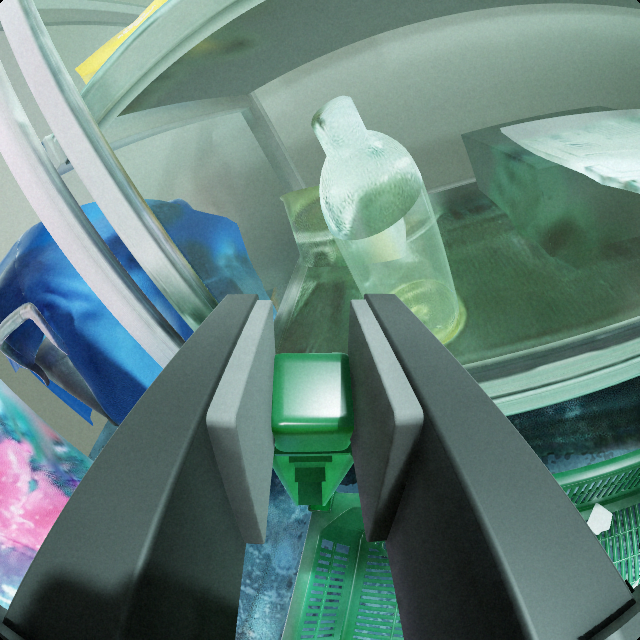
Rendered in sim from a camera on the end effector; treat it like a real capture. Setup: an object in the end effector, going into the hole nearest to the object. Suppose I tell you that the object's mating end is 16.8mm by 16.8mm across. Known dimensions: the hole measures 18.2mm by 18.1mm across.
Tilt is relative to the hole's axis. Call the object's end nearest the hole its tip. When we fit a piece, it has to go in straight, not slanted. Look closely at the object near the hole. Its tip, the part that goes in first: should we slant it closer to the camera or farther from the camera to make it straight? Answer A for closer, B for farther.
A

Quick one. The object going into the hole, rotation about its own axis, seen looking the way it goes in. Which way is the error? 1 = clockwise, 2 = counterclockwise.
2

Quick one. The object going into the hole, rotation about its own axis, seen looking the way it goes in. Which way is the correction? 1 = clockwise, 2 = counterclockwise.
1

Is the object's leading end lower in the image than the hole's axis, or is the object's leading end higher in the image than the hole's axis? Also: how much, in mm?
Lower, 2 mm

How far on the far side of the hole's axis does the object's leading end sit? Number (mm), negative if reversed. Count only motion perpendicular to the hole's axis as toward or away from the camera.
-1
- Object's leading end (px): (310, 494)
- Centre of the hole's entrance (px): (320, 499)
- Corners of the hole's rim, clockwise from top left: (313, 489), (332, 490), (328, 510), (308, 509)
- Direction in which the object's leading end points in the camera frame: [-0.03, 0.62, 0.78]
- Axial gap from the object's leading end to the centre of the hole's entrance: 19 mm
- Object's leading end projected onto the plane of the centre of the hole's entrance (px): (320, 501)
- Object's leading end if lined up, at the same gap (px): (310, 493)
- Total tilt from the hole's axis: 31°
